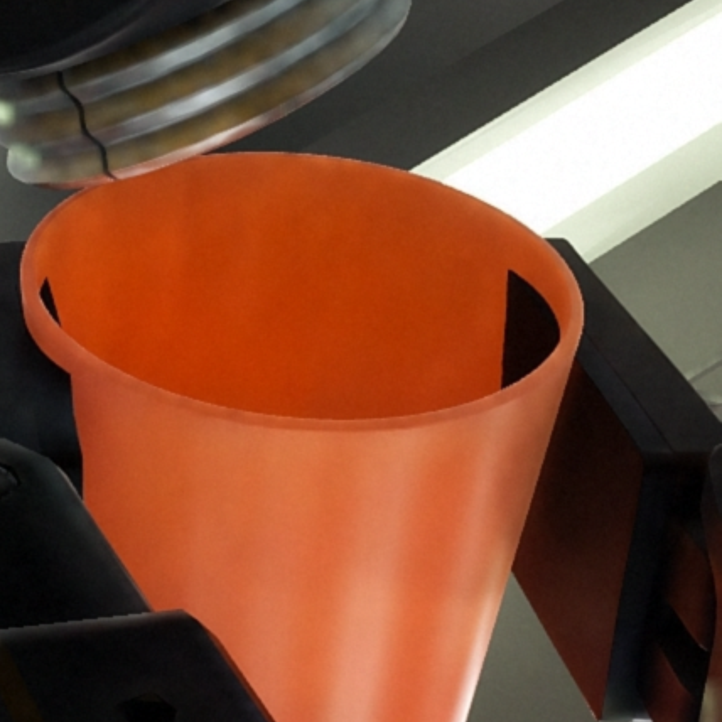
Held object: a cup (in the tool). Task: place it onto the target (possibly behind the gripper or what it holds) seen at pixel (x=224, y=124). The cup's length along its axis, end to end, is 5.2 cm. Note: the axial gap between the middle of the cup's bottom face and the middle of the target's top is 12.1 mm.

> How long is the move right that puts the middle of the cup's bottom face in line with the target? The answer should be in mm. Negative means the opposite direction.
-0.6
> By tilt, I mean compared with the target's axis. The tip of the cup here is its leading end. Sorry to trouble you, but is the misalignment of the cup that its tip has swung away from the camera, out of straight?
No
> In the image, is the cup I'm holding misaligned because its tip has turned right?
Yes
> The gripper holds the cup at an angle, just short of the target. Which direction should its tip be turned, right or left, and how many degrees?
Left, 25 degrees
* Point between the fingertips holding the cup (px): [246, 341]
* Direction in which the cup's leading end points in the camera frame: [-0.03, -0.88, -0.48]
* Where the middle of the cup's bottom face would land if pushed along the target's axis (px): [232, 121]
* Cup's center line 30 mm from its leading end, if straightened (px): [448, 610]
